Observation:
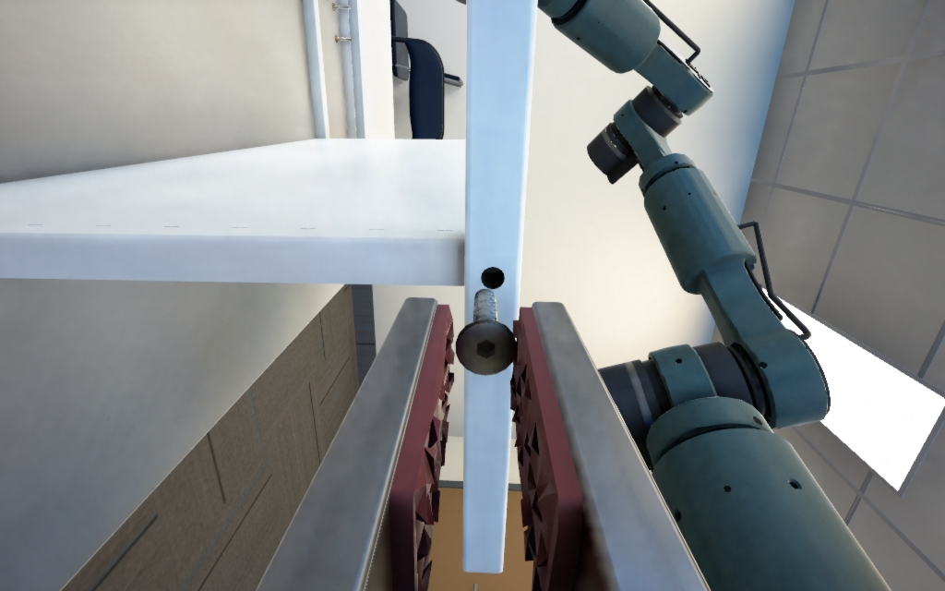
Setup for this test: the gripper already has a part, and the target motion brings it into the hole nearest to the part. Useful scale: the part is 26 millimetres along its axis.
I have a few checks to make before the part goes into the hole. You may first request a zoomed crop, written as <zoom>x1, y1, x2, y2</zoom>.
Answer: <zoom>400, 230, 590, 420</zoom>
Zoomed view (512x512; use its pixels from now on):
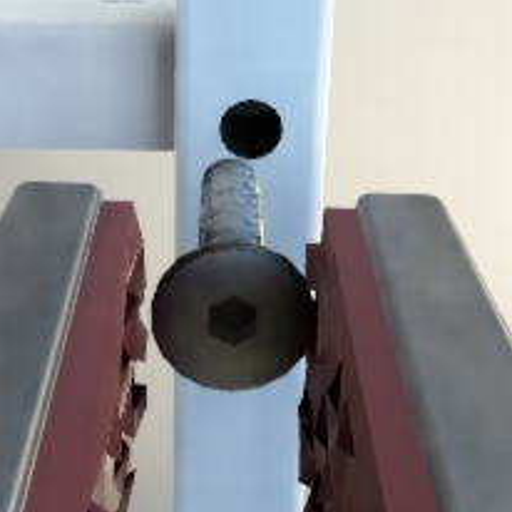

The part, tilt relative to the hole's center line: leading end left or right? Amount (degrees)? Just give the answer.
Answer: Left, 0.8 deg

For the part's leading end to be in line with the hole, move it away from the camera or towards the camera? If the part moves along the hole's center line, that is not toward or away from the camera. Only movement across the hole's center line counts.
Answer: Away

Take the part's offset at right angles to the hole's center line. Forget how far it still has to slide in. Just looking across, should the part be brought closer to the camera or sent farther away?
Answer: farther away

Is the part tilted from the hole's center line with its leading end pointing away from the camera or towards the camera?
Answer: Away

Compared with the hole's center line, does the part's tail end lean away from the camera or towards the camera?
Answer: Towards

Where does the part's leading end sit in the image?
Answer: (230, 182)

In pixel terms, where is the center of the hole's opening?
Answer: (250, 129)

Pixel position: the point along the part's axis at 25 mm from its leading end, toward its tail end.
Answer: (232, 315)

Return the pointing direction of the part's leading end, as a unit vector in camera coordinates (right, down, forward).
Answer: [0.02, -0.33, 0.94]

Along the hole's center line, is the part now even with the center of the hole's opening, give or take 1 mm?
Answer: No

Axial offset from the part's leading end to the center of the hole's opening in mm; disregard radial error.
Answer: 20.0 mm

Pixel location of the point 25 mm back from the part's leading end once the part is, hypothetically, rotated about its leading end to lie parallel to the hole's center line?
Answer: (227, 339)

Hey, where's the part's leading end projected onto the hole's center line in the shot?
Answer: (253, 213)

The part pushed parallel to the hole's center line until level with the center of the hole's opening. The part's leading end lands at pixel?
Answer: (231, 102)
